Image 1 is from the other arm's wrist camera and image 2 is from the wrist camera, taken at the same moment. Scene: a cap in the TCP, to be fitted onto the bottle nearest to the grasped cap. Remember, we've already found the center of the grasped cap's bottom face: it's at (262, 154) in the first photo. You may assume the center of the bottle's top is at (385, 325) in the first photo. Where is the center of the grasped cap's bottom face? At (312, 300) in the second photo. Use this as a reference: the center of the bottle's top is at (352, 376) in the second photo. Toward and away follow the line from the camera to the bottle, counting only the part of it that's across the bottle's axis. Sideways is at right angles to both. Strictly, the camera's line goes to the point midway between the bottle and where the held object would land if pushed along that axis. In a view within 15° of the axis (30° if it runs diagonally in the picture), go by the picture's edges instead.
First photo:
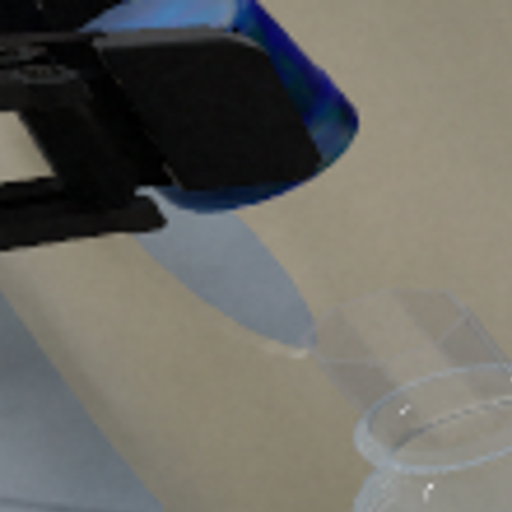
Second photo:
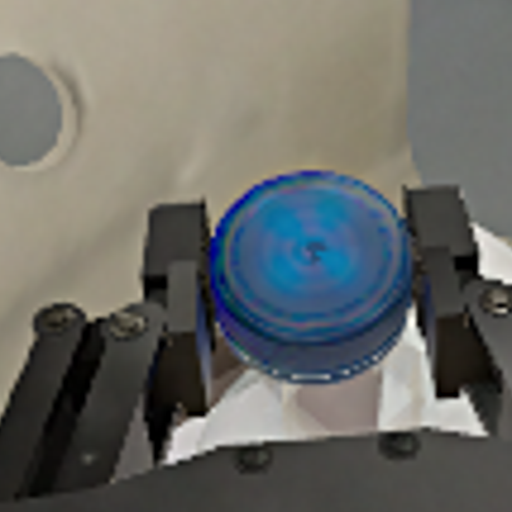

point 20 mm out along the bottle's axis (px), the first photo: (282, 194)
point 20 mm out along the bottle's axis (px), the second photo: (354, 317)
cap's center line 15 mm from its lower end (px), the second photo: (310, 257)
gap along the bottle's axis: 23 mm
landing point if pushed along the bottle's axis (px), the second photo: (314, 370)
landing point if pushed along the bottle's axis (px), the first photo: (382, 306)
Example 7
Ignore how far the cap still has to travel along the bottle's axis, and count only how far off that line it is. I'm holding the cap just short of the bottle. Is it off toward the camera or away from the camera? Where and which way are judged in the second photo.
It's off away from the camera.
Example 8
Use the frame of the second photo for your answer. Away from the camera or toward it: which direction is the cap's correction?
Toward the camera.
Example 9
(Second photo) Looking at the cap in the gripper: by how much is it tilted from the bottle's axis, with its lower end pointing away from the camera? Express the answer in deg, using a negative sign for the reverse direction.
7
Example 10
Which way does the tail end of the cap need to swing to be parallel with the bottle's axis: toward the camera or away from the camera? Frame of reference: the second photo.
away
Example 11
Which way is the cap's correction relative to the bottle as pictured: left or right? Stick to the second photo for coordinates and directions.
Right
